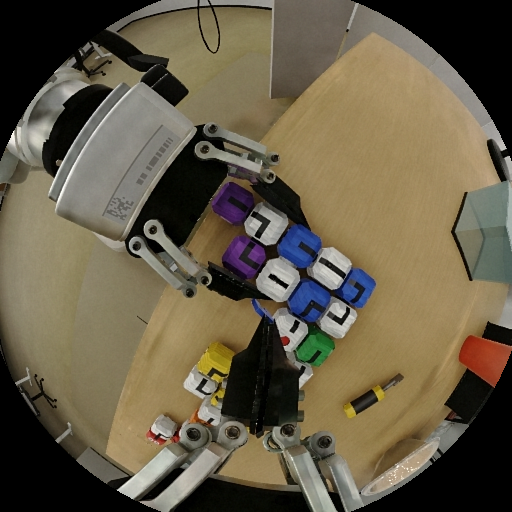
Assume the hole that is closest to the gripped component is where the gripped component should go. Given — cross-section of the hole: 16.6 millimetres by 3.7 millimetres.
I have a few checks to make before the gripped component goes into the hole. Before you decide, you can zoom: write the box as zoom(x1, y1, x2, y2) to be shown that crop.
zoom(200, 260, 300, 360)
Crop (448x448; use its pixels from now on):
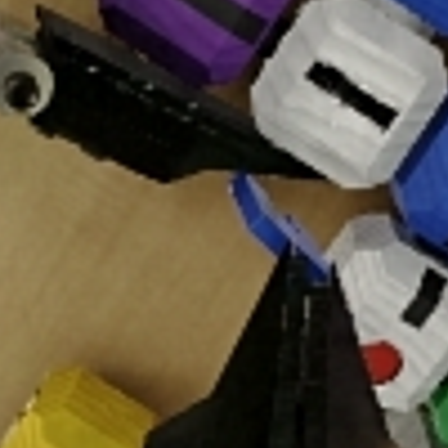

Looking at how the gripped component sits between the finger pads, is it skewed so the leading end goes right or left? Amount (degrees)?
left, 14.6°

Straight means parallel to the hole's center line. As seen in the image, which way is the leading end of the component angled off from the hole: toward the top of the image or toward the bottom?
top

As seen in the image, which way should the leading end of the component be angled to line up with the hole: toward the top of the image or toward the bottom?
bottom

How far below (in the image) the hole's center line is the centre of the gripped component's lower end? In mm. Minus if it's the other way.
16.0

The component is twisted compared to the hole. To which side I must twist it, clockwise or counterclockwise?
Counterclockwise

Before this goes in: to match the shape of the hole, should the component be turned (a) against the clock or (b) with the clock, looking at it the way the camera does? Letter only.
a
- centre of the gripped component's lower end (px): [267, 204]
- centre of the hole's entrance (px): [352, 95]
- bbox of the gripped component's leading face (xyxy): [229, 168, 304, 239]
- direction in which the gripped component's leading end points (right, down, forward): [-0.15, -0.08, 0.99]

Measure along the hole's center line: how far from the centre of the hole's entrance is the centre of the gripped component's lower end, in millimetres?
Unclear from nearly end-on: probably 0 to 13 mm. A look from the side would help.
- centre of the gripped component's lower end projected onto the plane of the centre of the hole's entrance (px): [268, 189]
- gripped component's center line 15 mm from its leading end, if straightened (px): [266, 232]
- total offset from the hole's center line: 21.2 mm
